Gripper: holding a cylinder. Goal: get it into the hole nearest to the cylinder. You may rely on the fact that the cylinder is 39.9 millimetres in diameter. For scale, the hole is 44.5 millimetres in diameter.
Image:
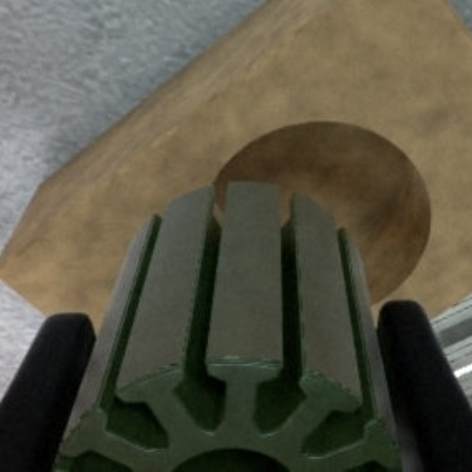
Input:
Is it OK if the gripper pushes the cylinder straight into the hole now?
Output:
Not yet. Move the cylinder 13.9 mm to the right and 2.0 mm away from the viewer. Then guide it straight in.

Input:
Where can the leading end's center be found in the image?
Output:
[244, 288]

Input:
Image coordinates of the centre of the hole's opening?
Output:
[317, 227]

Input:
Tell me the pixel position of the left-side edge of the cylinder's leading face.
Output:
[122, 298]

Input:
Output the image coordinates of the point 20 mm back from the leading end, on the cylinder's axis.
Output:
[239, 369]

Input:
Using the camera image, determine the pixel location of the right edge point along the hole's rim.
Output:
[431, 217]

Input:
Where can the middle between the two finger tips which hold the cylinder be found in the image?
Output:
[240, 342]

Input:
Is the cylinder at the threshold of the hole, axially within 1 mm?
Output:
no

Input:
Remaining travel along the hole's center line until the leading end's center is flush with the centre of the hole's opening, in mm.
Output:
20.6 mm

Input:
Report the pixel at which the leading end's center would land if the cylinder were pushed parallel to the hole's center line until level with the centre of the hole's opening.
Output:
[244, 224]

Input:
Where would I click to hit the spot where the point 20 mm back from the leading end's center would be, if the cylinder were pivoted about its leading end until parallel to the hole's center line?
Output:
[243, 372]
